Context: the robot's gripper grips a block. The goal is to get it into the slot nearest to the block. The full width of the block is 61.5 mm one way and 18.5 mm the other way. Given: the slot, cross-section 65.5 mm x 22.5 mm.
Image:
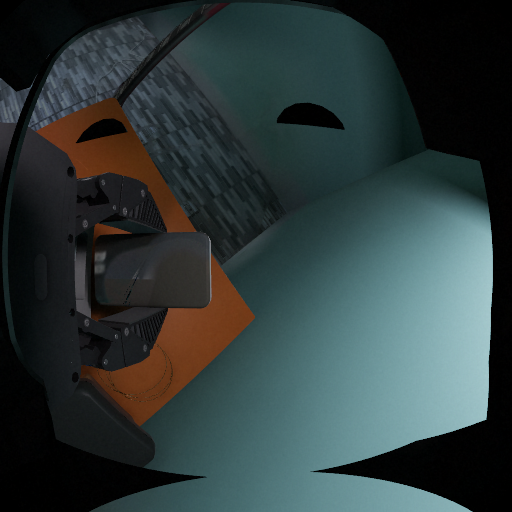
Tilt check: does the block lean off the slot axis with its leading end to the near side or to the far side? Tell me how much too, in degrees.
far side, 9 degrees
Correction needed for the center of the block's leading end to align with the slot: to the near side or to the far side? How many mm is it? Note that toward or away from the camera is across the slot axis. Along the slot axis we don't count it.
far side, 3 mm
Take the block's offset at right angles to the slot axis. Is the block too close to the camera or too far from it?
Too close
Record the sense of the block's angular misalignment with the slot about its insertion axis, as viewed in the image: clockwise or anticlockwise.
anticlockwise
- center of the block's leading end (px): (98, 269)
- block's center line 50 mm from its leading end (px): (147, 270)
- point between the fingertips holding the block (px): (154, 270)
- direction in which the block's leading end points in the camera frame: [-0.99, 0.01, -0.10]
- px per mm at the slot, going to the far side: 0.5
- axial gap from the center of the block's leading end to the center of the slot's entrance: 21 mm
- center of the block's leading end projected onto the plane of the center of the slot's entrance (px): (79, 269)
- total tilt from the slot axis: 9 degrees
